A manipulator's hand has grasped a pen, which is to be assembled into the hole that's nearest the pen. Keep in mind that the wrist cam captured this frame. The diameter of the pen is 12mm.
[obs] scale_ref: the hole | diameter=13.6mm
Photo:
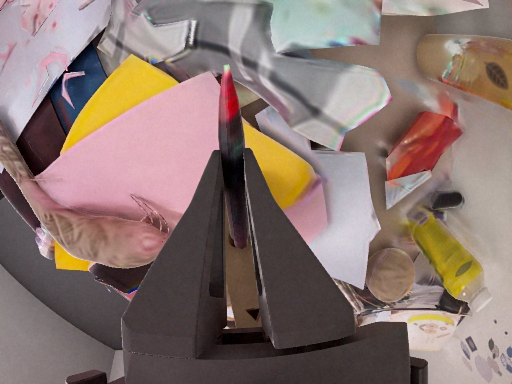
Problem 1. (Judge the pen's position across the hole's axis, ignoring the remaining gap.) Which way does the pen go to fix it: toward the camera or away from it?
Away from the camera, 8 mm.
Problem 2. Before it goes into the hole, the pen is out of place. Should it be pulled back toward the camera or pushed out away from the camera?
Pushed out
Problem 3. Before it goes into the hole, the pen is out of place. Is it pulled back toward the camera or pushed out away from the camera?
Pulled back
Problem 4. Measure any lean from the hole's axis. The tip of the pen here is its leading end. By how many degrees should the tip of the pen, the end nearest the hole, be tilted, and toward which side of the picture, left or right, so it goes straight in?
4° to the left
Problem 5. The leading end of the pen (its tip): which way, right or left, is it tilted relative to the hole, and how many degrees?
Right, 4°
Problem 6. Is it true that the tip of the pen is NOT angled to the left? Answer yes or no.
yes
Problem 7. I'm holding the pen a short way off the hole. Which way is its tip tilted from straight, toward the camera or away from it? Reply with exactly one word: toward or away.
toward
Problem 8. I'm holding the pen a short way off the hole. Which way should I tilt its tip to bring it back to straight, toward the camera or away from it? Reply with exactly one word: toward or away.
away
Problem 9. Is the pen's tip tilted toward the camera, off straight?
Yes.
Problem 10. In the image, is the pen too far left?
No
